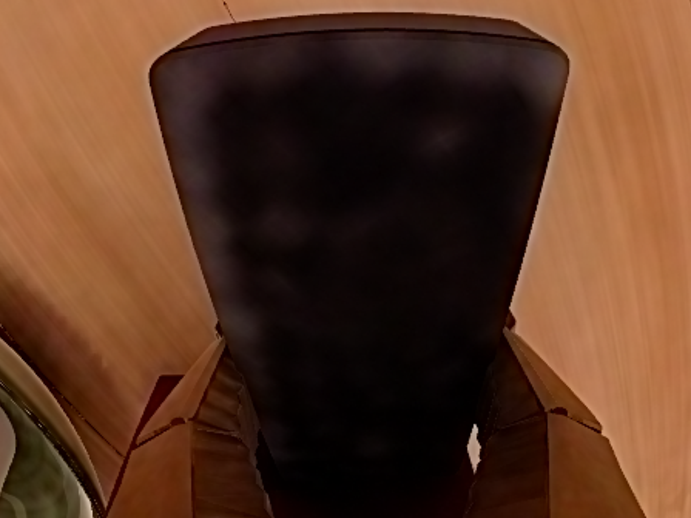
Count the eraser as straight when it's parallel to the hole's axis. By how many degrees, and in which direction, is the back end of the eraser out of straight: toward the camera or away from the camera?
12°, toward the camera
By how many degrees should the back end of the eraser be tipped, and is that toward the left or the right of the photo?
4°, toward the right.
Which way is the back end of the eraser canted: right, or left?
It's canted left.
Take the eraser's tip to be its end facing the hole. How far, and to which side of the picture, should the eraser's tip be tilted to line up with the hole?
4° to the left
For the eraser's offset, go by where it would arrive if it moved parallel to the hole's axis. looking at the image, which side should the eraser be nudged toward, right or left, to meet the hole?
left
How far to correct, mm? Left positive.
35 mm
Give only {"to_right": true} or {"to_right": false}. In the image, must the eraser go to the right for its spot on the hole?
{"to_right": false}
